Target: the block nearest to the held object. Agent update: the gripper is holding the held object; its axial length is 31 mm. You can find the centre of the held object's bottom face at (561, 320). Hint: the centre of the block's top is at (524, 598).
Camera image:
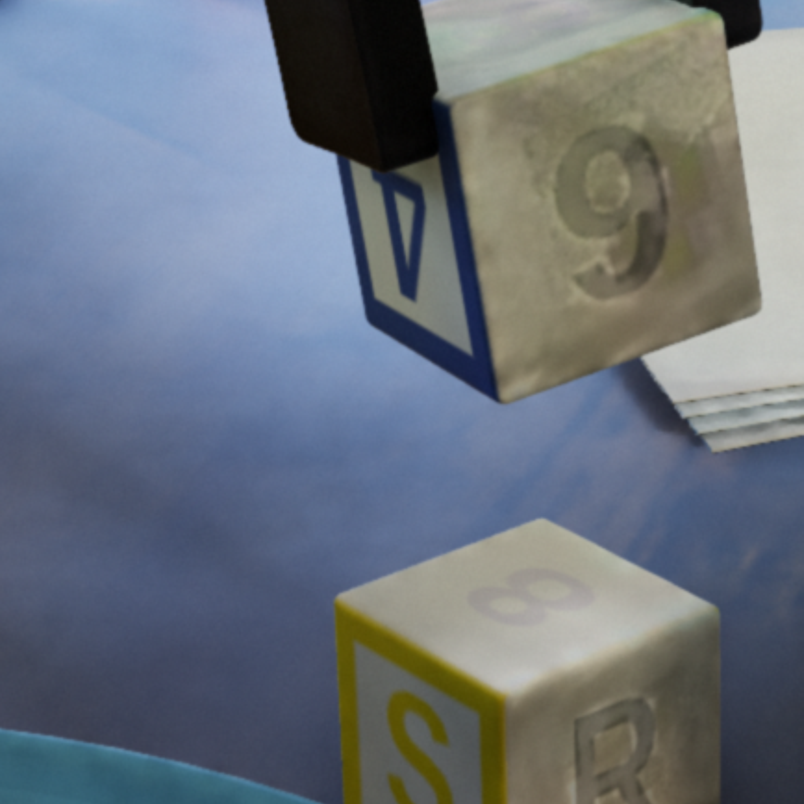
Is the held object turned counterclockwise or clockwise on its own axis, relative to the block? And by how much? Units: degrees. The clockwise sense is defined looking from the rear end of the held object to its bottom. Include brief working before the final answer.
Across its bottom, its midline runs from (429, 367) to (690, 275)
Matched to the block, that would run from (444, 374) to (674, 268)
So it's rolled about 10° clockwise
=> clockwise, 10 degrees

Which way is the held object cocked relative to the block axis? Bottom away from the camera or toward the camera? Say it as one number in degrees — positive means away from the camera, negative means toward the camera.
-1

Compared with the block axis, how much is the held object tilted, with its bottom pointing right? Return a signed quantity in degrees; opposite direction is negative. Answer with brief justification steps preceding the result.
Bottom at (561, 320)
30 mm back along its center line: (516, 36)
If it were straight, that would be at (556, 33)
The difference has a component of 40.1 px left
At about 10.47 px/mm, that's 40.1 / 10.47 = 3.8 mm
Its rear end leans asin(3.8 / 30) = 7° that way, so its bottom points right
=> 7

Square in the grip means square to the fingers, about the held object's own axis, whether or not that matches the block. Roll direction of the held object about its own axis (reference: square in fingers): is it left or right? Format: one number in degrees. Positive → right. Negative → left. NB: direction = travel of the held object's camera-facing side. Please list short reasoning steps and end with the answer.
Across its bottom, its midline runs from (429, 367) to (690, 275)
Square in the fingers, that would run from (428, 367) to (691, 275)
So it's rolled about 0°
=> 0

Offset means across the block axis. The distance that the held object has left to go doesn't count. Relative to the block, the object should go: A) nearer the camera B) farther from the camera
B

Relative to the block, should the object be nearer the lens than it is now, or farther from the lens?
Farther
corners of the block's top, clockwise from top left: (327, 592), (543, 511), (726, 605), (504, 694)
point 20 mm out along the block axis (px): (520, 426)
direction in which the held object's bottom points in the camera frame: [0.19, 0.90, 0.38]
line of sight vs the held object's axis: 68 degrees
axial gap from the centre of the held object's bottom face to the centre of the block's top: 34.7 mm
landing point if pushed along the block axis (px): (566, 629)
